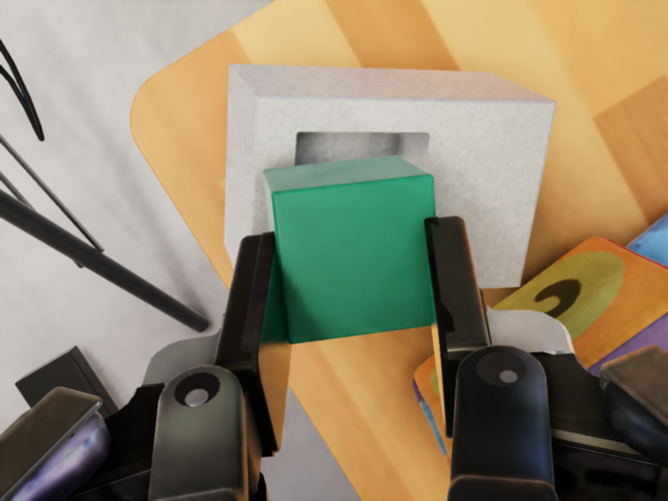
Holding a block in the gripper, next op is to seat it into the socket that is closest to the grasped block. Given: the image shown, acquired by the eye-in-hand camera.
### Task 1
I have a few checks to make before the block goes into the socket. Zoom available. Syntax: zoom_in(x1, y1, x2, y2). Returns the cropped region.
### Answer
zoom_in(180, 0, 520, 340)
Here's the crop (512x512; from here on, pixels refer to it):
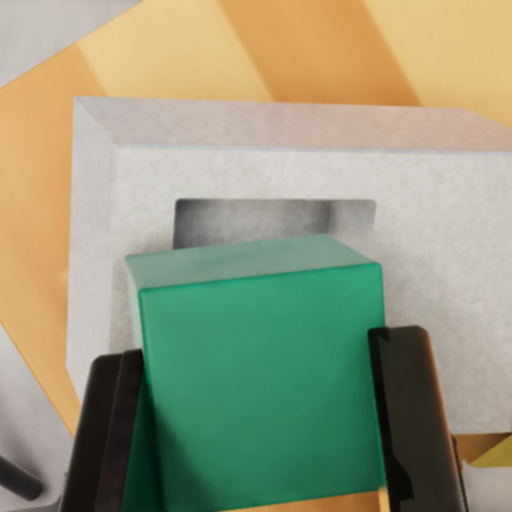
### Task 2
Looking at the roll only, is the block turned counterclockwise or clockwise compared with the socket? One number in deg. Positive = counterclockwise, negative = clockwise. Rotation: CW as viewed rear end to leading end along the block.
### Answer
8
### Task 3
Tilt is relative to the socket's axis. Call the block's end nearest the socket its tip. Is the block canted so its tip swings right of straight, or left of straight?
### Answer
Right
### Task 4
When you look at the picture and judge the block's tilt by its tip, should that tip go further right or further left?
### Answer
The tip should go further left.
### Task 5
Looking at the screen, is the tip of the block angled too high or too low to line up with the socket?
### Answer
Too low
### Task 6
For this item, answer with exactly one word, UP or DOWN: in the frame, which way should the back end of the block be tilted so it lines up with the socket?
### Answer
DOWN
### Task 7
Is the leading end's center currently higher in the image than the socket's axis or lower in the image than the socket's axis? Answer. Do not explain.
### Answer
lower
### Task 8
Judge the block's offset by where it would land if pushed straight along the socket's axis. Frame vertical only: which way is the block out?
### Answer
Toward the bottom
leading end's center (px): [236, 342]
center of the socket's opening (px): [269, 297]
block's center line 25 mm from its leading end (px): [264, 383]
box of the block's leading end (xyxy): [123, 232, 341, 449]
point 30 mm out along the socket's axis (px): [341, 377]
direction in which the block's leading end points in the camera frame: [-0.14, -0.24, 0.96]
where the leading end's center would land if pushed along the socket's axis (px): [225, 328]
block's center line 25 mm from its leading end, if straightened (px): [291, 415]
